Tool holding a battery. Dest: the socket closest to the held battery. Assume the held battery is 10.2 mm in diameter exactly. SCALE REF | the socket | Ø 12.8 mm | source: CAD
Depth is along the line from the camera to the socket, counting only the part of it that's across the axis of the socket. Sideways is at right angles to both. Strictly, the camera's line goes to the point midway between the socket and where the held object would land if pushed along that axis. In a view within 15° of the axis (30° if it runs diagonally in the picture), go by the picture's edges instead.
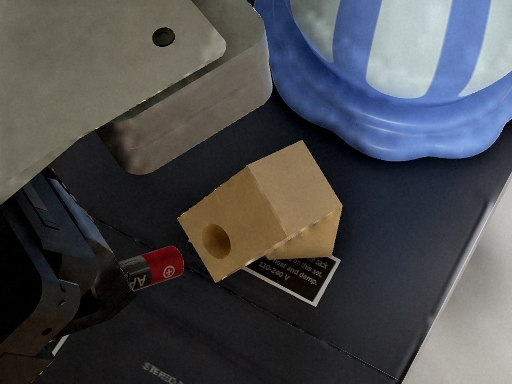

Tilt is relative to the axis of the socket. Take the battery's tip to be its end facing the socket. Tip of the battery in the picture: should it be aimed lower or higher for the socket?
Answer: higher
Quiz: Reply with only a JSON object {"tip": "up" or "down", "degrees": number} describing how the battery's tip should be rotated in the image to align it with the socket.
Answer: {"tip": "up", "degrees": 8}
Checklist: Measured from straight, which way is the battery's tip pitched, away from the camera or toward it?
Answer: The tip is pitched 11° toward the camera.
